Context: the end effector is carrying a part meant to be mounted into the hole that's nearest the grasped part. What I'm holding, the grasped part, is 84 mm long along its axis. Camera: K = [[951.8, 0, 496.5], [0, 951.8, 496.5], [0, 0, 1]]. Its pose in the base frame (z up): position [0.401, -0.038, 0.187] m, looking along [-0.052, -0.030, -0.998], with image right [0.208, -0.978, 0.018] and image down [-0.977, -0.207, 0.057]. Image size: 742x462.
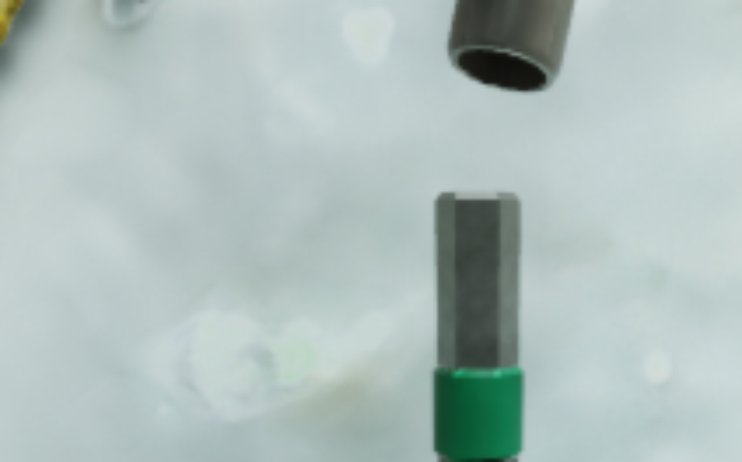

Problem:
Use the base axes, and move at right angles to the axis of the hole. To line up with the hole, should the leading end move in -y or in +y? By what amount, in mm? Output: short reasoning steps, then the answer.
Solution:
Move right ≈ -0.2 mm, along [0.00, -1.00, -0.06]
Move away from the camera ≈ 0.1 mm, along [0.02, 0.06, -1.00]
y: -0.2 × -1.0 + 0.1 × 0.06 = 0.2 mm
So: +y, 0.2 mm
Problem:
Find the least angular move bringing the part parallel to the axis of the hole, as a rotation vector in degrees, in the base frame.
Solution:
[0, 11, -12]
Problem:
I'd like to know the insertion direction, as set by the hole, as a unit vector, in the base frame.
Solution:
[1.00, 0.00, 0.02]
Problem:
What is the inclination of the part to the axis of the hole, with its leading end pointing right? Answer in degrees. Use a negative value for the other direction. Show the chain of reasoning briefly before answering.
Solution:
Leading end at [477, 192]
20 mm back along its center line: [478, 379]
If it were straight, that would be at [439, 376]
The difference has a component of 39.1 px right
At about 9.07 px/mm, that's 39.1 / 9.07 = 4.3 mm
Its tail end leans asin(4.3 / 20) = 12° that way, so its leading end points left
So: -12
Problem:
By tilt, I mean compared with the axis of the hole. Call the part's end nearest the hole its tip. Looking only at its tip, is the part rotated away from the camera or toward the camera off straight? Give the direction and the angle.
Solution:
Toward the camera, 10°
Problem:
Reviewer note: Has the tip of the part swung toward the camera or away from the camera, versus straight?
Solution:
The tip has swung 10° toward the camera.
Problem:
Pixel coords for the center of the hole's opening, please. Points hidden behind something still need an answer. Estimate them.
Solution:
[501, 70]
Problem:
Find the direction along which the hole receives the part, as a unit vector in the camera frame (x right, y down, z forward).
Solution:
[0.21, -0.98, -0.07]
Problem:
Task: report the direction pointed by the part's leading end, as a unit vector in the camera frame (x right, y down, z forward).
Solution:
[0.00, -0.97, -0.25]
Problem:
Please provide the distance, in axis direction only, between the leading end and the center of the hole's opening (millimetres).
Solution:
13.1 mm
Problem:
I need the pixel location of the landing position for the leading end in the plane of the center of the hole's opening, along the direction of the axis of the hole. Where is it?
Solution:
[503, 70]
